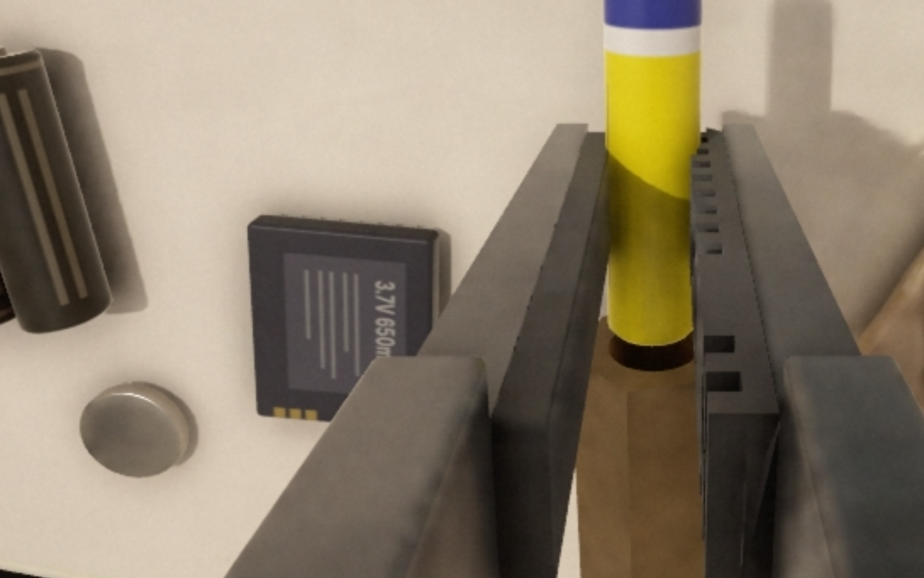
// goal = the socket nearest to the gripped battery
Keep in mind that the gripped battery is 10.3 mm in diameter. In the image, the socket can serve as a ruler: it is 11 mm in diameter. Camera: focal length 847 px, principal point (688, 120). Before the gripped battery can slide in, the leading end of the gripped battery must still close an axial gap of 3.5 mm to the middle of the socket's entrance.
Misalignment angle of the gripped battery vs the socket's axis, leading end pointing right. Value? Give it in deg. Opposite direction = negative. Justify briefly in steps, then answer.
Leading end at (652, 327)
30 mm back along its center line: (652, 72)
If it were straight, that would be at (648, 73)
The difference has a component of 4.3 px right
At about 9.47 px/mm, that's 4.3 / 9.47 = 0.5 mm
Its tail end leans asin(0.5 / 30) = 1° that way, so its leading end points left
Answer: -1

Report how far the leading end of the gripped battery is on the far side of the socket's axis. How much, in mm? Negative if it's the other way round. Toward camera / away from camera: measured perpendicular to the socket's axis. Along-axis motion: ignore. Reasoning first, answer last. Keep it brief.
Leading end at (652, 327), socket at (654, 345)
Gap along the axis ≈ 3.5 mm
Pushed straight in, it lands at (653, 354)
Its miss has a component of 8.9 px towards the camera
Scale that way ≈ 4.56 px/mm
Offset = 8.9 / 4.56 = 2.0 mm
Answer: -2.0

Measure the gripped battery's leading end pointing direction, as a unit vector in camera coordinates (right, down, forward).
[-0.01, 0.97, 0.26]

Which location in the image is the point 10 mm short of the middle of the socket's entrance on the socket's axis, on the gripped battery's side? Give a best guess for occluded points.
(653, 268)
